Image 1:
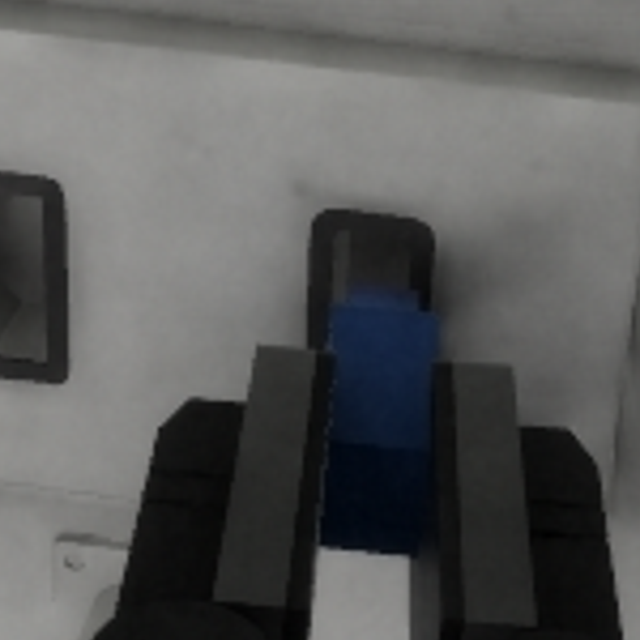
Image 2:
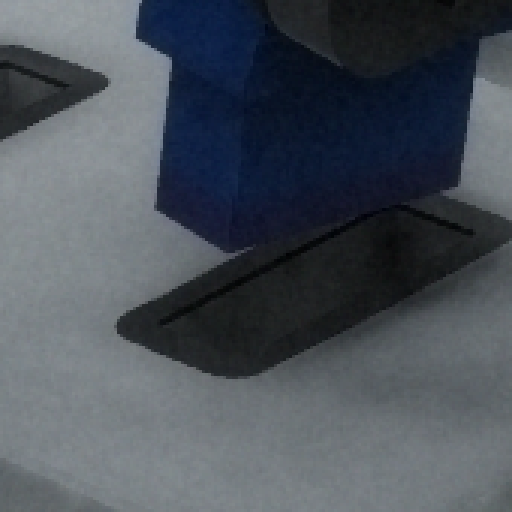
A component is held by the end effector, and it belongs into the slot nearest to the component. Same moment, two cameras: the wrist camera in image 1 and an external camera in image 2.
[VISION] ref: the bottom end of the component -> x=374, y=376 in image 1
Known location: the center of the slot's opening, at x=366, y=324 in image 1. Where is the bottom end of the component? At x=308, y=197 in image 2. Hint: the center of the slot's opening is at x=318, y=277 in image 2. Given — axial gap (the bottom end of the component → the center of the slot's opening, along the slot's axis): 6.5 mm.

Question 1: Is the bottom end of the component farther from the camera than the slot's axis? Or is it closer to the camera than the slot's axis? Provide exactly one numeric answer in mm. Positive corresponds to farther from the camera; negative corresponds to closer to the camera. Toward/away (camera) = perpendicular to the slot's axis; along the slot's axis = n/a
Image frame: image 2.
-2.6
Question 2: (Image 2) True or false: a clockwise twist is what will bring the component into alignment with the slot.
False
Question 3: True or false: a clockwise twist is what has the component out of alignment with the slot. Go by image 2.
True
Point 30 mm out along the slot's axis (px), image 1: x=309, y=498
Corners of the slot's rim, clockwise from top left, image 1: x=333, y=229, x=412, y=239, x=399, y=414, x=324, y=404
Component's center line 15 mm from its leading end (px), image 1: x=373, y=442
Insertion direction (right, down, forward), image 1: [0.15, -0.53, 0.84]
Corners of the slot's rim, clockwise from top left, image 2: x=151, y=323, x=390, y=198, x=480, y=232, x=241, y=360
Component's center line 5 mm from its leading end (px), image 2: x=319, y=117
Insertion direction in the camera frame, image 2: [0.07, 0.90, 0.43]
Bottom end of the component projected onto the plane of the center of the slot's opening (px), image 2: x=318, y=297
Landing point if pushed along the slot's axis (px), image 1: x=384, y=342
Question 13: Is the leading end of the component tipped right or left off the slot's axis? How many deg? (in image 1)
6° left
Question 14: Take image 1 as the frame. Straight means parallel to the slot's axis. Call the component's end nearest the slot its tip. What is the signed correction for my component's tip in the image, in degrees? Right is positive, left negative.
6°
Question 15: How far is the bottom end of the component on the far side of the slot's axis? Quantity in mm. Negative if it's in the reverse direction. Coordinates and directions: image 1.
1.3
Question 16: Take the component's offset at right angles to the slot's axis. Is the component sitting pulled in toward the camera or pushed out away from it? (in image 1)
Pushed out away from the camera, 1.3 mm.
